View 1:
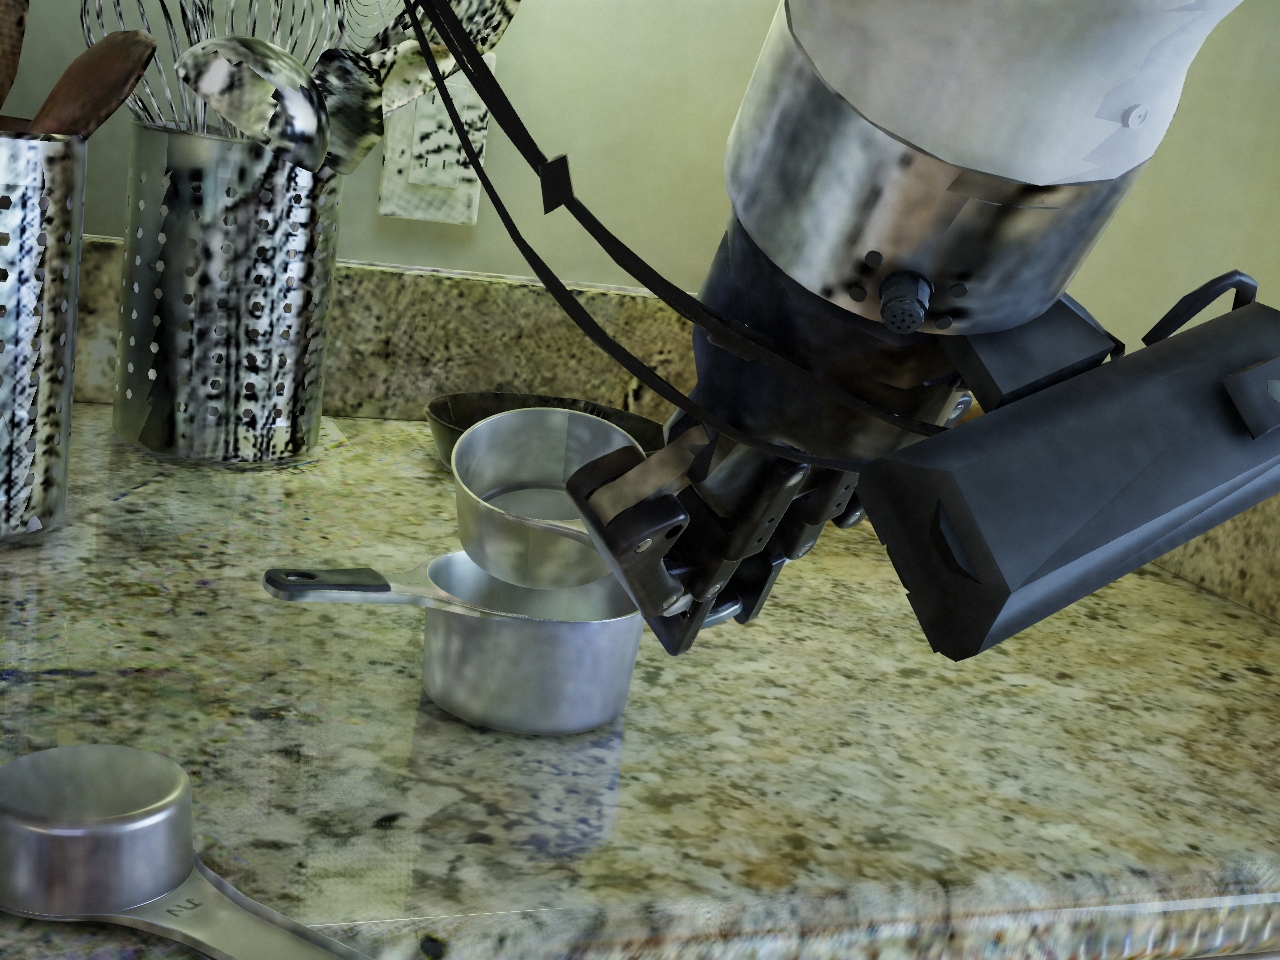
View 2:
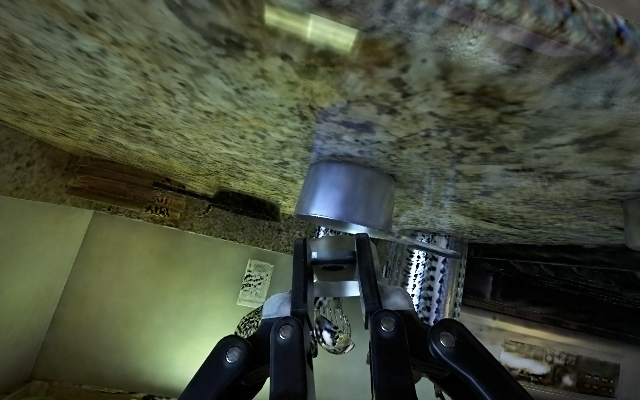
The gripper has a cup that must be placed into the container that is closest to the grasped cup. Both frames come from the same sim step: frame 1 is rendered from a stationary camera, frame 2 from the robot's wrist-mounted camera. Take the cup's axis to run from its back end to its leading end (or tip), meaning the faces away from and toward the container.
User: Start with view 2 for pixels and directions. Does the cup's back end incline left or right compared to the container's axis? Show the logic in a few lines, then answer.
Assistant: Leading end at (336, 247)
30 mm back along its center line: (338, 284)
If it were straight, that would be at (329, 283)
The difference has a component of 9.2 px right
At about 1.24 px/mm, that's 9.2 / 1.24 = 7.4 mm
Its back end leans asin(7.4 / 30) = 14° that way, so its leading end points left
Answer: Right

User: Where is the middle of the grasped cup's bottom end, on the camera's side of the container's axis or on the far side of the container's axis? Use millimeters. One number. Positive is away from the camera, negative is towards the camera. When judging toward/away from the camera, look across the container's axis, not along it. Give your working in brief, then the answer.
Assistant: View 2: leading end at (336, 247), container at (340, 226)
View 1: leading end at (545, 537), container at (539, 581)
Let g be the gap along the axis, d the offset away from view 2's camera, and s the offset to the right in view 2
s ≈ 0.6 mm
In view 2 it looks 18.0 mm out along the axis: 1.0 g + 0.1 d = 18.0
In view 1 it looks 0.0 mm across the axis (right is positive): -0.55 d - 0.84 s = 0.0
Solving: g = 18.1 mm, d = -0.9 mm
Answer: -0.9

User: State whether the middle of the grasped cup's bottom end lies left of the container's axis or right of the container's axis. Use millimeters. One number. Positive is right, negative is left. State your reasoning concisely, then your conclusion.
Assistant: Leading end at (336, 247), container at (340, 226)
Gap along the axis ≈ 18.2 mm
Pushed straight in, it lands at (341, 226)
Its miss has a component of 0.8 px right
Scale that way ≈ 1.16 px/mm
Offset = 0.8 / 1.16 = 0.7 mm
Answer: 0.7

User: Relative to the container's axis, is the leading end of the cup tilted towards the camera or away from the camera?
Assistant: Away
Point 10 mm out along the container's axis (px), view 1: (542, 556)
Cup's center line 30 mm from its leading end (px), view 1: (549, 472)
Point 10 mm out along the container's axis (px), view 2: (338, 238)
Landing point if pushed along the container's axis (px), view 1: (538, 582)
